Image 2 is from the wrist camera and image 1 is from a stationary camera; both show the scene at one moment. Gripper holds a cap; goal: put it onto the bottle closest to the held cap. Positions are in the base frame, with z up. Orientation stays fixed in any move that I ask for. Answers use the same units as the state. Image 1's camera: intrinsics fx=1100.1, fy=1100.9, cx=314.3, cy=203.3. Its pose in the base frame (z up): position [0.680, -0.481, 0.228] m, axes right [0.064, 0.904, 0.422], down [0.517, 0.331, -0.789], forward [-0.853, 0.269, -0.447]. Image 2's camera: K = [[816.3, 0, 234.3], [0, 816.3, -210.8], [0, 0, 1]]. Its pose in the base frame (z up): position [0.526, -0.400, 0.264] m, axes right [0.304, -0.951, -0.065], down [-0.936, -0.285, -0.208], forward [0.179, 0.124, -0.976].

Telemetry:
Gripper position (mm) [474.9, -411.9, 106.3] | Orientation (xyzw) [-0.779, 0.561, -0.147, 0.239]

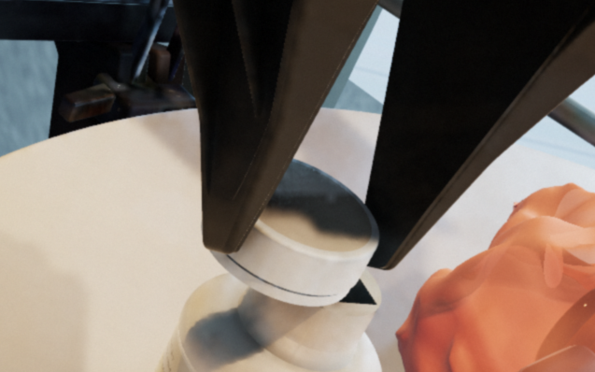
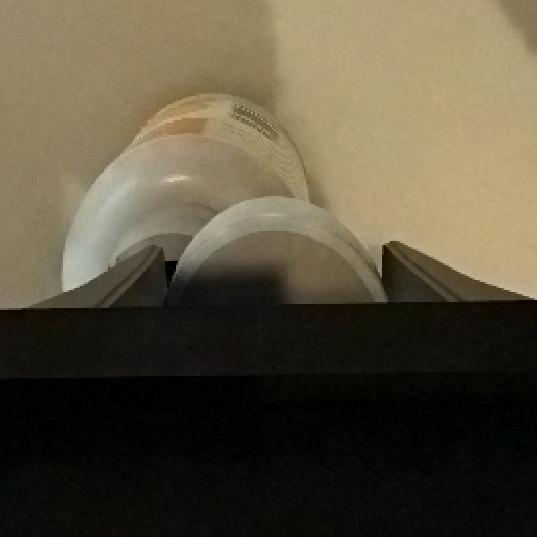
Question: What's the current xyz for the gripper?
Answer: [474.9, -411.9, 106.3]
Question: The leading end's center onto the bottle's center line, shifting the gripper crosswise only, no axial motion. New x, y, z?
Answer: [463.7, -394.5, 106.3]
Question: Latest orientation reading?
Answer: [-0.779, 0.561, -0.147, 0.239]
